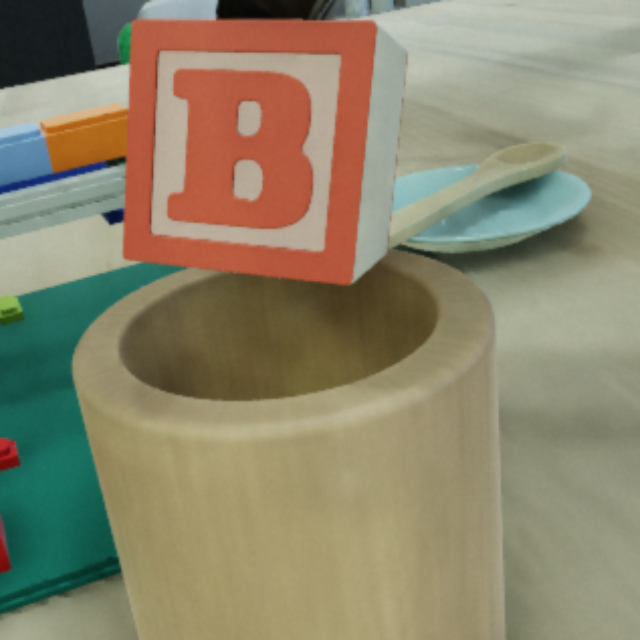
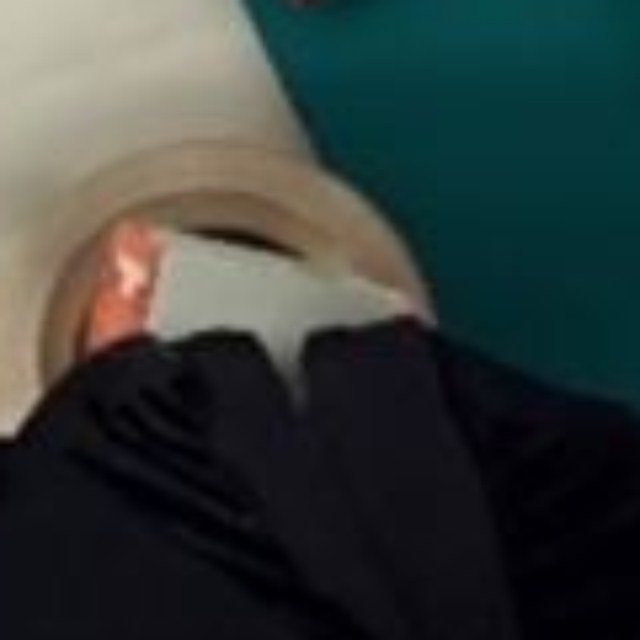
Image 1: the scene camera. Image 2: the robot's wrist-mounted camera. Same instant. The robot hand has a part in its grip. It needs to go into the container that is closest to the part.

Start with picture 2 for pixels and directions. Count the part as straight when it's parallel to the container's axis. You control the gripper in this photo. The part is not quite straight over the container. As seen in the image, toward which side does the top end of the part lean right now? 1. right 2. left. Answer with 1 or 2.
1
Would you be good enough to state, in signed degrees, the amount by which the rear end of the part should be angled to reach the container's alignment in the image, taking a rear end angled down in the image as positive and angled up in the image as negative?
-11°
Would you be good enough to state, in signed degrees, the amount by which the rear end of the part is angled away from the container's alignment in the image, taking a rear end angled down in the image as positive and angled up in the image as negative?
+11°
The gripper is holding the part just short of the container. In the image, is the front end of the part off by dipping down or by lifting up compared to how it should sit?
up
